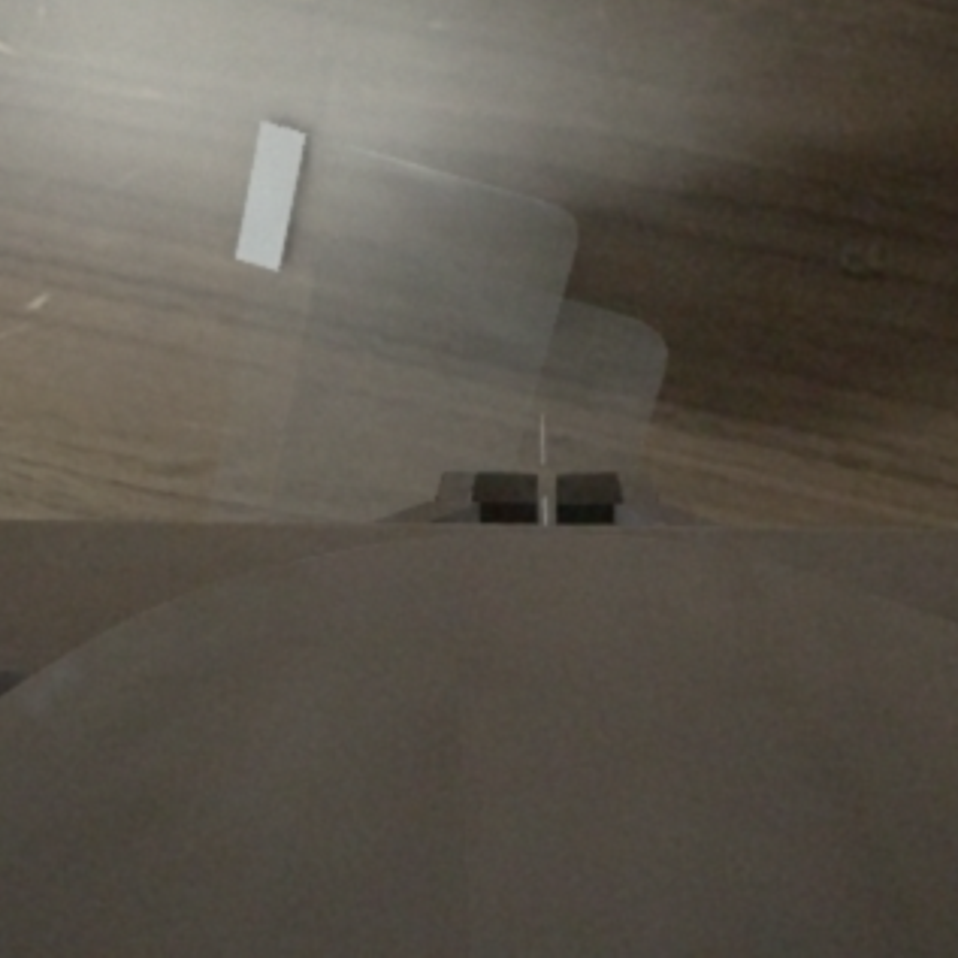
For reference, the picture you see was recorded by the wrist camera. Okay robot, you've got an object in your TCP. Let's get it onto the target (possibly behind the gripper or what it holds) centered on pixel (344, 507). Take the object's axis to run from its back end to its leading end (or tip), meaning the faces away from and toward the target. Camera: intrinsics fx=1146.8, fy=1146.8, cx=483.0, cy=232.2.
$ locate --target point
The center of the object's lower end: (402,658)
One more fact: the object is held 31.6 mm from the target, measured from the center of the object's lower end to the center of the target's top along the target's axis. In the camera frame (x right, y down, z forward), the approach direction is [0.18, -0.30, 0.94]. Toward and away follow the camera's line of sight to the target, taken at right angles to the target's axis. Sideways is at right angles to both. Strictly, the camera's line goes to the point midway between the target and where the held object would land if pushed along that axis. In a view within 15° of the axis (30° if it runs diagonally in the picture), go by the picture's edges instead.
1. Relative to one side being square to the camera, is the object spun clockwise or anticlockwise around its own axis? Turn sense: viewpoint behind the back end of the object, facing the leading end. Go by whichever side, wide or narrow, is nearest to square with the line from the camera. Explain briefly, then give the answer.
Across its leading end, its midline runs from (252,603) to (560,716)
Square to the camera, that would run from (260,577) to (549,741)
So it's rolled about 11° anticlockwise
Answer: anticlockwise
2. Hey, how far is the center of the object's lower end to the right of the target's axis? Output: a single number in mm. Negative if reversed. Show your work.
Leading end at (402,658), target at (344,507)
Gap along the axis ≈ 31.6 mm
Pushed straight on, it lands at (439,560)
Its miss has a component of 109.0 px to the right
Scale that way ≈ 4.82 px/mm
Offset = 109.0 / 4.82 = 22.6 mm
Answer: 22.6
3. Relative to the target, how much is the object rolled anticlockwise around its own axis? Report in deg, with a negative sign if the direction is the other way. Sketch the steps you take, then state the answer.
Across its leading end, its midline runs from (252,603) to (560,716)
Matched to the target, that would run from (252,601) to (559,718)
So it's rolled about 1° anticlockwise
Answer: 1
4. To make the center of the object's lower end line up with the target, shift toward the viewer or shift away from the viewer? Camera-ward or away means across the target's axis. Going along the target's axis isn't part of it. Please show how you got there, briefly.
Leading end at (402,658), target at (344,507)
Gap along the axis ≈ 31.6 mm
Pushed straight on, it lands at (439,560)
Its miss has a component of 6.8 px away from the viewer
Scale that way ≈ 4.07 px/mm
Offset = 6.8 / 4.07 = 1.7 mm
Answer: toward
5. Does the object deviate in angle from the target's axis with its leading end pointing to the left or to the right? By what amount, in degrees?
5 deg right
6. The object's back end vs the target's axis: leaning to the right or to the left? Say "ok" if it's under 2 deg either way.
left
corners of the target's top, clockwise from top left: (260,118), (588,210), (414,829), (152,741)
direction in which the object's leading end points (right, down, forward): [0.24, -0.25, 0.94]
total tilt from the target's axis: 5 deg
